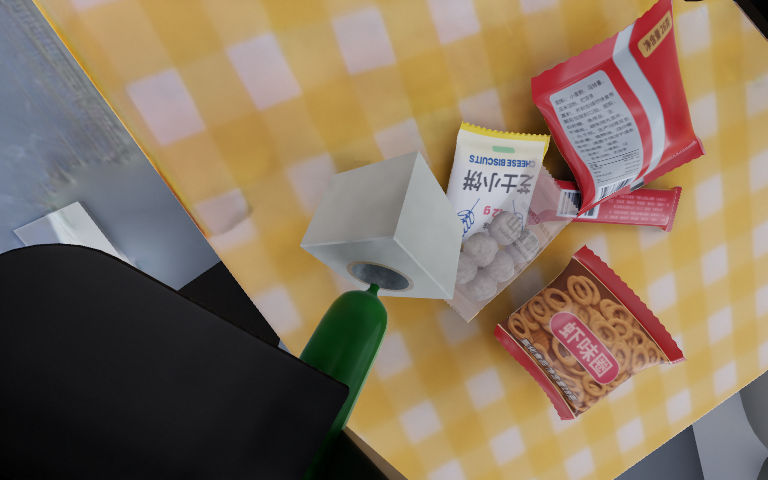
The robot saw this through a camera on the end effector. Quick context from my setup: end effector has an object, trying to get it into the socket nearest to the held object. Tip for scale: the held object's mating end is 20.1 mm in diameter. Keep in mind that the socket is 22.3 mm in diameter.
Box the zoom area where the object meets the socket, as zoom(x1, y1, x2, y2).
zoom(250, 220, 430, 400)
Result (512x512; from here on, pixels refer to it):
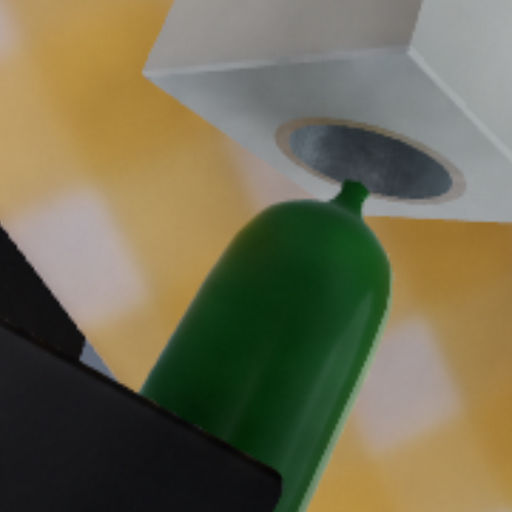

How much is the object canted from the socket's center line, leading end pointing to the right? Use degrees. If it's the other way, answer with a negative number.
10

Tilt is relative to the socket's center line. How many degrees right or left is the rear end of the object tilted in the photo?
10° left.

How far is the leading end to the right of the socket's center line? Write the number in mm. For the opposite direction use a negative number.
-1

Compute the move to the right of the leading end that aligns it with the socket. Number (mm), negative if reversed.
1

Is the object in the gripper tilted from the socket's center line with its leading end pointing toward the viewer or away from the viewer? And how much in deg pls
Away, 1 degree

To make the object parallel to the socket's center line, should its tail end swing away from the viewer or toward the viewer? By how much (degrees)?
Away, 1 degree

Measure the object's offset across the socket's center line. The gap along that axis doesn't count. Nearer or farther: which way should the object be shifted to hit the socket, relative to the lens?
Farther
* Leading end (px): (360, 181)
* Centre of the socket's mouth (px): (369, 164)
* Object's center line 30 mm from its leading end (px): (239, 416)
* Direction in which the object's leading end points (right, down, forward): [0.42, -0.78, 0.47]
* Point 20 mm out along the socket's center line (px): (325, 315)
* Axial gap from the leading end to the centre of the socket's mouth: 4 mm
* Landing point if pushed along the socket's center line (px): (368, 153)
